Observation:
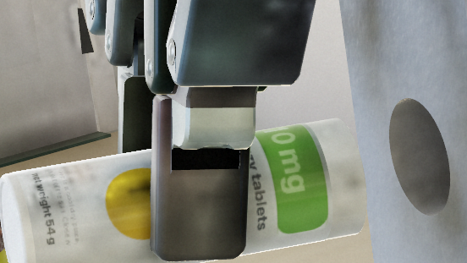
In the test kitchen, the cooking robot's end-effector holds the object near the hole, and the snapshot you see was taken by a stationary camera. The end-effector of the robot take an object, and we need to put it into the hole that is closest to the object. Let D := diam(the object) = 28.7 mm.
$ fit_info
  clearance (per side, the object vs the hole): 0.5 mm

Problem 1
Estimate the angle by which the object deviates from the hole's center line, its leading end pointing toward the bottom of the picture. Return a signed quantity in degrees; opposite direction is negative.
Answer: 4
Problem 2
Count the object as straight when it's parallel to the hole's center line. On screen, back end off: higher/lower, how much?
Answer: Higher, 4°
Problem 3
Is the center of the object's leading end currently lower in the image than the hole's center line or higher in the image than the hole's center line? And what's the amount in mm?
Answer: 0 mm
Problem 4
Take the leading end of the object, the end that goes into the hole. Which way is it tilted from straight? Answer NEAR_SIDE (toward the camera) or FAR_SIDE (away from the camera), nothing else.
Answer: NEAR_SIDE
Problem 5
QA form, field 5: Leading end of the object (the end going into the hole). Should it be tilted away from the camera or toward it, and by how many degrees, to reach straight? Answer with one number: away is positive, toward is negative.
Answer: 6°
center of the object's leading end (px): (345, 176)
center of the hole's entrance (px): (418, 157)
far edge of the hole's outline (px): (392, 163)
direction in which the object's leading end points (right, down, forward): [0.95, -0.15, 0.28]
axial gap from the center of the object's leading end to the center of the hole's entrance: 20 mm
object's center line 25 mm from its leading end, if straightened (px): (252, 199)
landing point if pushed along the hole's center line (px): (418, 158)
